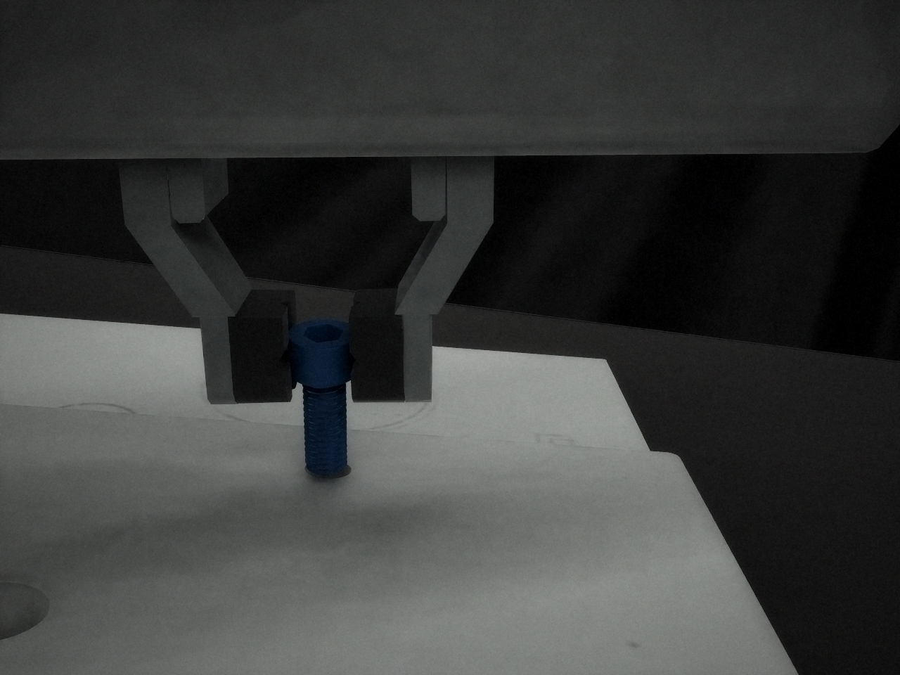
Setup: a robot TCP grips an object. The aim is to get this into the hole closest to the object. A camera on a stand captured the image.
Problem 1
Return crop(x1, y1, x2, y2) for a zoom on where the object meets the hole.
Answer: crop(210, 280, 430, 500)
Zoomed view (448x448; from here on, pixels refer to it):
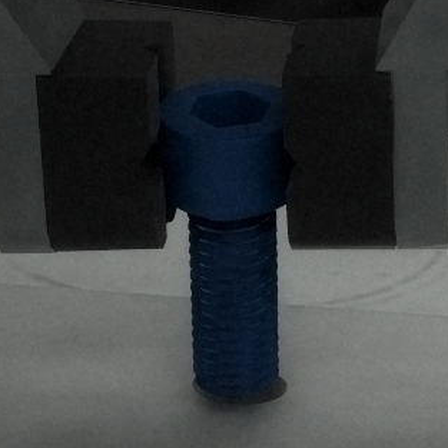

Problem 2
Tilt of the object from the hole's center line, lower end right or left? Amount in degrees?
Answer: right, 4°

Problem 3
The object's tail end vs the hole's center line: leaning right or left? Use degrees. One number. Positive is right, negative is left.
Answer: -4

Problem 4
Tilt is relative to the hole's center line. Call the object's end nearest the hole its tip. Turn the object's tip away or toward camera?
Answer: toward

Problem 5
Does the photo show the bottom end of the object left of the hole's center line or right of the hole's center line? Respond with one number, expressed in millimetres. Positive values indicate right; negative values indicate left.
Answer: 0

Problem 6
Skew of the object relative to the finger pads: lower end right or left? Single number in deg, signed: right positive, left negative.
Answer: -2

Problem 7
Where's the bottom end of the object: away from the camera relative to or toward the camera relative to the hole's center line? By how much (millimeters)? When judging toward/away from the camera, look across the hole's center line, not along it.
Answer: toward, 3 mm

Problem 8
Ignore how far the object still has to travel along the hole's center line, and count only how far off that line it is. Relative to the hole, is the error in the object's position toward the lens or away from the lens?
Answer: Toward the lens

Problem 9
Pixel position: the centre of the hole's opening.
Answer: (239, 384)

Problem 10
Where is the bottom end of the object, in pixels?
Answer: (236, 374)

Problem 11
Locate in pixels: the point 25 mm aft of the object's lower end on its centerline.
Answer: (228, 141)

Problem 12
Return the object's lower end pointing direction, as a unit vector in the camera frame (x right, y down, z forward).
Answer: [-0.02, 0.90, 0.44]

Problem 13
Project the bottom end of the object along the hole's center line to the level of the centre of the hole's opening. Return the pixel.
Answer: (234, 397)

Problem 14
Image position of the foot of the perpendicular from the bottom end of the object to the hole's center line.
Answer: (241, 361)

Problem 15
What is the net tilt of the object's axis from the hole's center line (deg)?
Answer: 10°
